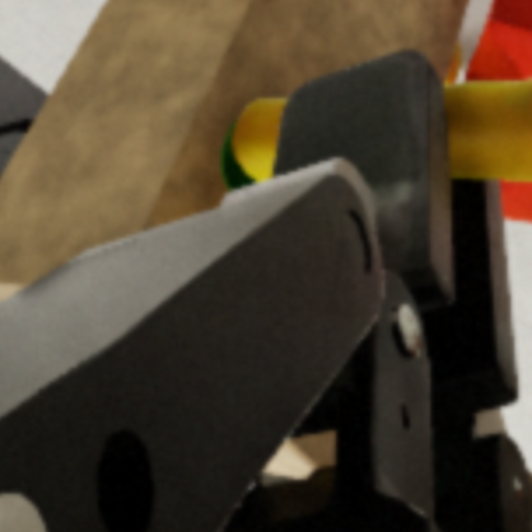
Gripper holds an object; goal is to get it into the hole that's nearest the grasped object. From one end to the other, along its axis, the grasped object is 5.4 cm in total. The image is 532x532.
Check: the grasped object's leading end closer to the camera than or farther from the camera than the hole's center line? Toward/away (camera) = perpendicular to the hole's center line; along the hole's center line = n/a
closer
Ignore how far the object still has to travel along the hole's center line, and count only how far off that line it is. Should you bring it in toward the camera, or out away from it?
Out away from it
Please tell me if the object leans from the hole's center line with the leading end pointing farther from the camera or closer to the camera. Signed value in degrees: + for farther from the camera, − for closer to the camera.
1
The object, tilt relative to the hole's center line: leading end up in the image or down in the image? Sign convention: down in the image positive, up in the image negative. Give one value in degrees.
0
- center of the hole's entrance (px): [255, 167]
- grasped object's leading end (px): [252, 145]
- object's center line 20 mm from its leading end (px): [358, 140]
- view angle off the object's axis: 49°
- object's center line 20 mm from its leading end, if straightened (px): [359, 139]
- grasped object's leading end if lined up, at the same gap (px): [259, 166]
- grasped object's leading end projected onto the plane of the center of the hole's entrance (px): [248, 145]
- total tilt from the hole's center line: 1°
